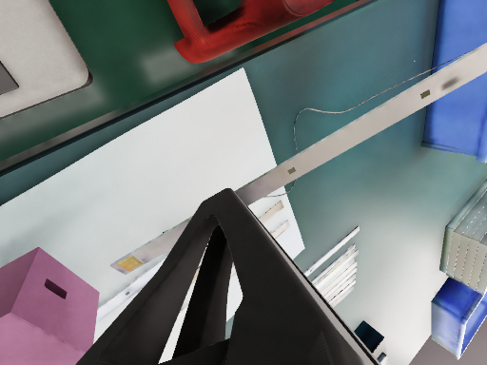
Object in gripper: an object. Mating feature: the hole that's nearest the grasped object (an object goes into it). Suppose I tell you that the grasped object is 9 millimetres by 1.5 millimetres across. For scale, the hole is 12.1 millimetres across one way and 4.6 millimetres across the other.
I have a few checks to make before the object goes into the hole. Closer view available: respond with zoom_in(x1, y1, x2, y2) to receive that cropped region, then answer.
zoom_in(0, 160, 200, 360)
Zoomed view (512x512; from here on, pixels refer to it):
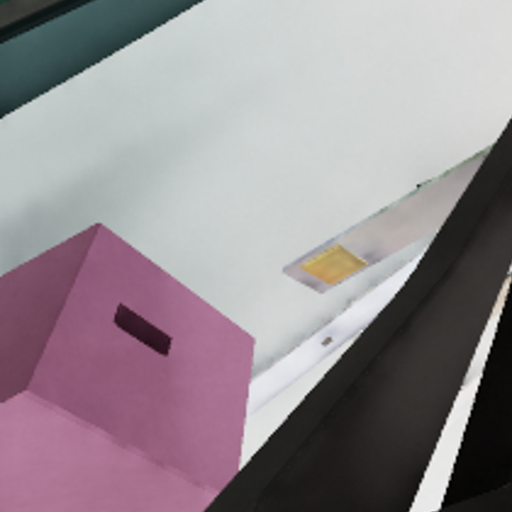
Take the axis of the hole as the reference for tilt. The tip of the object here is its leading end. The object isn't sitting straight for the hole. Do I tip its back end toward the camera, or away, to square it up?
Away
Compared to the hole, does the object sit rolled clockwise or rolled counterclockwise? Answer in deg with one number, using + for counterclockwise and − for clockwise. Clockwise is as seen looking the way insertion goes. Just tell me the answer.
0
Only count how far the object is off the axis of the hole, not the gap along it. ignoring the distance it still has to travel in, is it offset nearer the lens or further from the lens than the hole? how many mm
further from the lens, 4.8 mm
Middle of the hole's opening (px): (143, 330)
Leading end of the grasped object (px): (302, 280)
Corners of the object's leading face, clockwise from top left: (283, 266), (323, 288), (321, 294), (281, 272)
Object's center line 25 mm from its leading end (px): (404, 222)
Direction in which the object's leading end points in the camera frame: [-0.83, 0.49, 0.25]
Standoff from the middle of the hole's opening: 24.4 mm
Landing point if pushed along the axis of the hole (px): (178, 352)
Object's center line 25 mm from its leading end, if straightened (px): (424, 209)
